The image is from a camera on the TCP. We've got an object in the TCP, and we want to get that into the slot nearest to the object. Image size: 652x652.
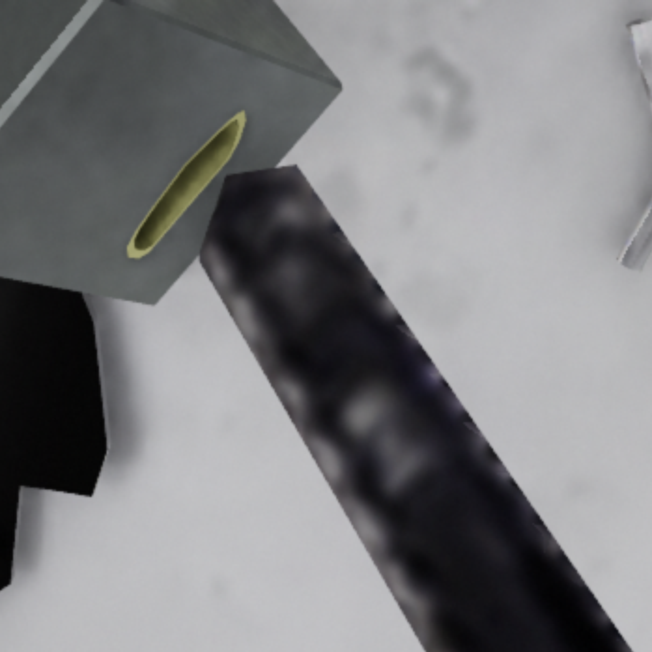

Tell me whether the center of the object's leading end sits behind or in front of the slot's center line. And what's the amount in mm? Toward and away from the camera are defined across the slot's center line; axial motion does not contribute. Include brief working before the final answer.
Leading end at [224, 183], slot at [186, 185]
Gap along the axis ≈ 3.9 mm
Pushed straight in, it lands at [195, 147]
Its miss has a component of 24.7 px toward the viewer
Scale that way ≈ 6.96 px/mm
Offset = 24.7 / 6.96 = 3.5 mm
Answer: in front, 3.5 mm
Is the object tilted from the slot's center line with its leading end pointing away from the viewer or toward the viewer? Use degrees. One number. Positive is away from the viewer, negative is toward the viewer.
11
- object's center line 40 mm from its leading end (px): [477, 576]
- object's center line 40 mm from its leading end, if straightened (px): [541, 581]
